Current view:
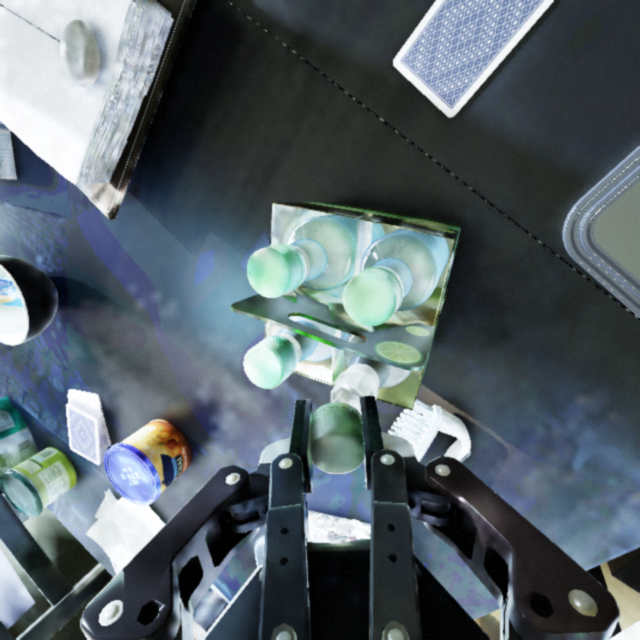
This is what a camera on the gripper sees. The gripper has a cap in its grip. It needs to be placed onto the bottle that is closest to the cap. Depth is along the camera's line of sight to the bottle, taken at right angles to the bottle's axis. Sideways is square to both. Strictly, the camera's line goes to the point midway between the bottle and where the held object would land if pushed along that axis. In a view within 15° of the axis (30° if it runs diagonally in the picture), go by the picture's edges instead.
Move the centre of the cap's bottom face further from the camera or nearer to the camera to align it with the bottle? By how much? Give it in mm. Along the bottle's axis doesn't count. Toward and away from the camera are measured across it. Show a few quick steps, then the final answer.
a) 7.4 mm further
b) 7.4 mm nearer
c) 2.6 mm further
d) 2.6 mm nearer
Leading end at x=336, y=422, bottle at x=348, y=401
Gap along the axis ≈ 16.0 mm
Pushed straight on, it lands at x=347, y=406
Its miss has a component of 4.1 px further from the camera
Scale that way ≈ 1.6 px/mm
Offset = 4.1 / 1.6 = 2.6 mm
=> d
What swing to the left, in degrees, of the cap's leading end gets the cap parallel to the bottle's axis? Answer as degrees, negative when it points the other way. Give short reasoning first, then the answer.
Leading end at x=336, y=422
20 mm back along its center line: x=337, y=454
If it were straight, that would be at x=321, y=447
The difference has a component of 17.6 px to the right
At about 2.37 px/mm, that's 17.6 / 2.37 = 7.4 mm
Its rear end leans asin(7.4 / 20) = 22° that way, so its leading end points to the left
=> -22
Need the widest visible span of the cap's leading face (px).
52 px
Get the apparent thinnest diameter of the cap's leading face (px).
40 px
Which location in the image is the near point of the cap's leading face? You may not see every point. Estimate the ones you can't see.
x=348, y=403
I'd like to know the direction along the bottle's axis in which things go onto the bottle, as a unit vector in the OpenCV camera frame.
[0.38, -0.29, 0.88]
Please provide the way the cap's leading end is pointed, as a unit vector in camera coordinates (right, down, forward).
[0.03, -0.44, 0.90]
